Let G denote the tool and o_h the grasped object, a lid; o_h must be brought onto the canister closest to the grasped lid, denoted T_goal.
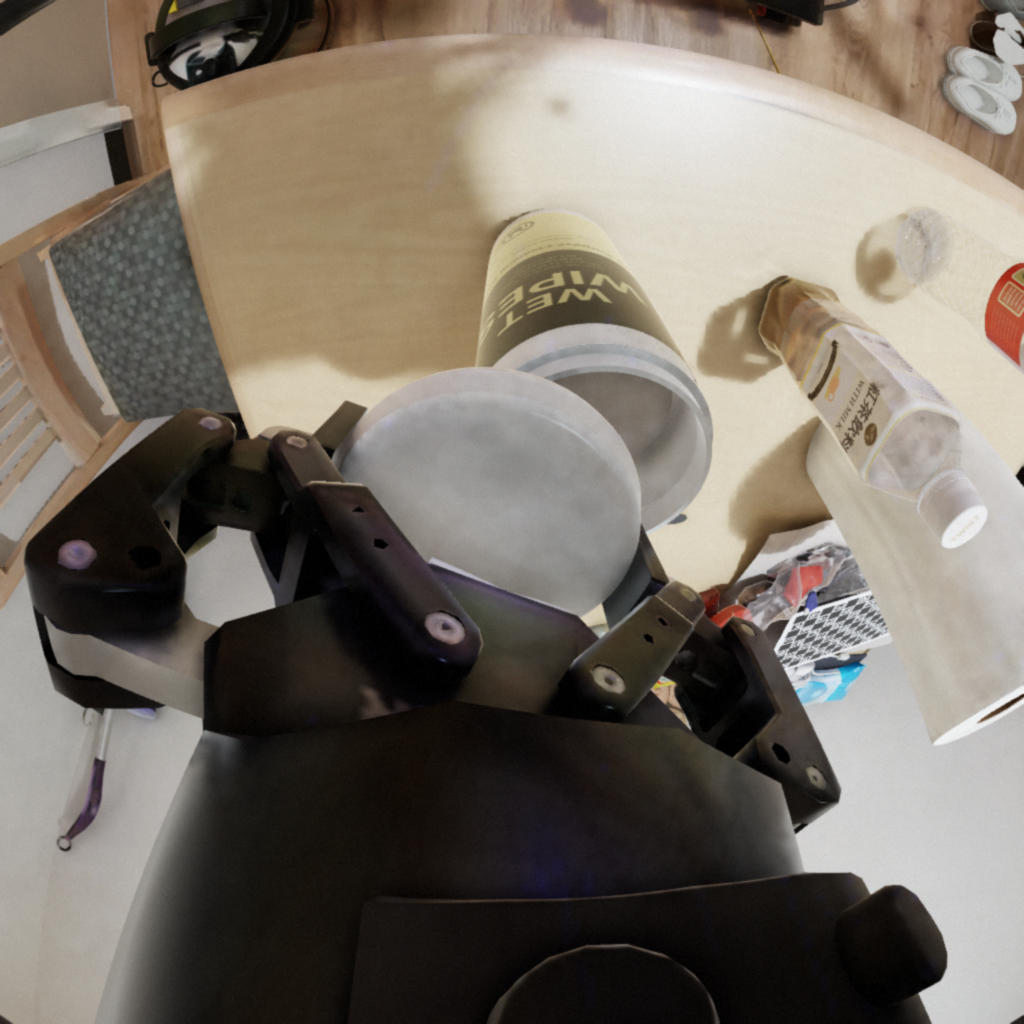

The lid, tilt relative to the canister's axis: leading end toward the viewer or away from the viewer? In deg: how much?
10° away
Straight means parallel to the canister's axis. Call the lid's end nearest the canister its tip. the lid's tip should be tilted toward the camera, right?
yes
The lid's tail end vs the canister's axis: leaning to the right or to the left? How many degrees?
1° left
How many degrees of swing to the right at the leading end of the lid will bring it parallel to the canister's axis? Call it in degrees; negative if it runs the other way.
-1
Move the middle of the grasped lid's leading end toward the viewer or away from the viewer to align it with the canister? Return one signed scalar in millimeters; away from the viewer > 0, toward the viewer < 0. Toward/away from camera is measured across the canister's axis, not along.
8
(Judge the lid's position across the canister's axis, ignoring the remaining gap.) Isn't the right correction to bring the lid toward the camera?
No
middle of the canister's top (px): (596, 472)
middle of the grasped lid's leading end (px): (487, 507)
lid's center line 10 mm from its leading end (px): (484, 529)
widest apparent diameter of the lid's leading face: 295 px
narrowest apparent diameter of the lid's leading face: 242 px
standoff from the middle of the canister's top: 21 mm
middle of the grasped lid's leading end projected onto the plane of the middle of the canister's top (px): (490, 459)
